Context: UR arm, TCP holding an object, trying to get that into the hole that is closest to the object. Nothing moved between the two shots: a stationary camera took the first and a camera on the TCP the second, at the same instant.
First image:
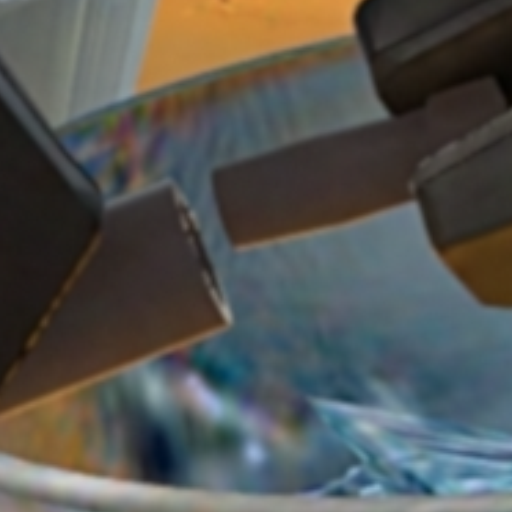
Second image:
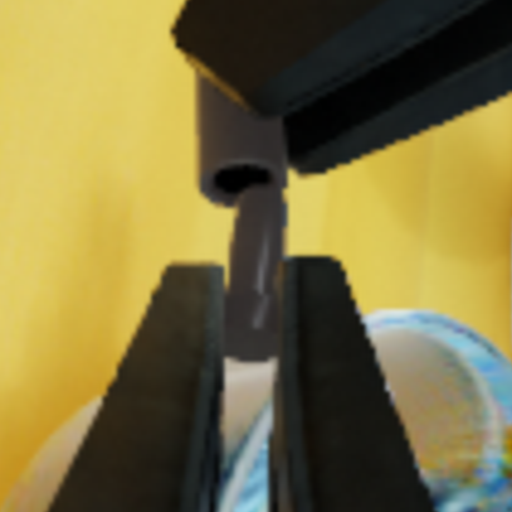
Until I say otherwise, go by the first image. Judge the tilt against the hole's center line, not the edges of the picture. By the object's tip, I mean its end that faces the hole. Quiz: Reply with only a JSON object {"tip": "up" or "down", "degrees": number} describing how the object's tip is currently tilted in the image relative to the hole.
{"tip": "up", "degrees": 5}

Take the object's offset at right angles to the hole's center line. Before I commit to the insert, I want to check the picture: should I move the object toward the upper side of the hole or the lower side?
Move it toward the lower side in the picture.

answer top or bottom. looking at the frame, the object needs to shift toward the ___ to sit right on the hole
bottom

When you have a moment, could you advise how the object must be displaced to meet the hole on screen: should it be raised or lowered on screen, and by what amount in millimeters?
Lowered, 1.7 mm

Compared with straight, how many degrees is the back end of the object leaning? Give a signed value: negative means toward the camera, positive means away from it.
-3°

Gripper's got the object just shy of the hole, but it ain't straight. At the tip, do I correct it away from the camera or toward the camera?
Toward
